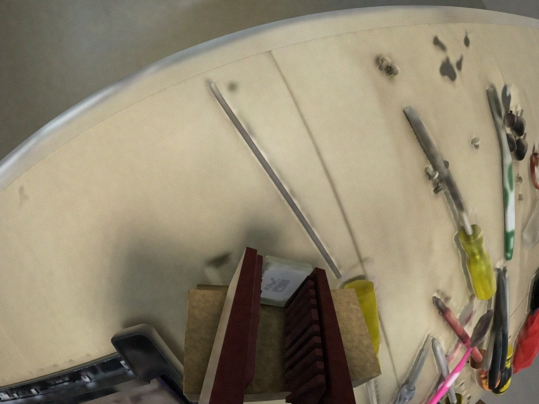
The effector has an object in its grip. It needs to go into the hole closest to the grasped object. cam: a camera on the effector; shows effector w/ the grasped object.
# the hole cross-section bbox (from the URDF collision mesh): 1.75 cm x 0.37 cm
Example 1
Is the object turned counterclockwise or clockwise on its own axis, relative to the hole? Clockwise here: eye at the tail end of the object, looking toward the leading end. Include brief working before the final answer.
Across its leading end, its midline runs from (243, 297) to (283, 304)
Matched to the hole, that would run from (243, 299) to (283, 302)
So it's rolled about 4° clockwise
Answer: clockwise
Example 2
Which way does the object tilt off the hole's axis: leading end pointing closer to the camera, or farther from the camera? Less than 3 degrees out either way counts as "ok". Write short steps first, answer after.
Leading end at (263, 301)
20 mm back along its center line: (283, 272)
If it were straight, that would be at (272, 272)
The difference has a component of 3.8 px farther from the camera
At about 2.34 px/mm, that's 3.8 / 2.34 = 1.6 mm
Its tail end leans asin(1.6 / 20) = 5° that way, so its leading end points closer to the camera
Answer: closer
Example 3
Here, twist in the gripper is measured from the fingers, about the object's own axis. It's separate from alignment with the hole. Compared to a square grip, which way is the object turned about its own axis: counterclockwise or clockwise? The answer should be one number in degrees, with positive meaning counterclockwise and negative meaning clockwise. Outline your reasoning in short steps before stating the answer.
Across its leading end, its midline runs from (243, 297) to (283, 304)
Square in the fingers, that would run from (243, 295) to (283, 306)
So it's rolled about 6° counterclockwise
Answer: +6
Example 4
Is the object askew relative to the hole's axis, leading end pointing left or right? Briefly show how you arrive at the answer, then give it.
Leading end at (263, 301)
20 mm back along its center line: (283, 272)
If it were straight, that would be at (272, 272)
The difference has a component of 10.5 px right
At about 2.96 px/mm, that's 10.5 / 2.96 = 3.5 mm
Its tail end leans asin(3.5 / 20) = 10° that way, so its leading end points left
Answer: left
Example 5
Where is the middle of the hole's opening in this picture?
(263, 302)
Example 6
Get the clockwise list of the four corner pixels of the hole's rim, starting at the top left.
(241, 298), (283, 298), (284, 306), (241, 306)
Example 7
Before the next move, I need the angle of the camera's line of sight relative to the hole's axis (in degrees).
30 degrees
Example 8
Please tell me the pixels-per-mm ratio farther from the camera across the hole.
2.1
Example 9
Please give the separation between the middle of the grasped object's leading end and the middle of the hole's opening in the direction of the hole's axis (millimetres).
2.1 mm
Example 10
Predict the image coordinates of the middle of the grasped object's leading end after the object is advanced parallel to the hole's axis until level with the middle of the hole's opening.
(262, 303)
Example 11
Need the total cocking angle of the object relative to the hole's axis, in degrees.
11 degrees
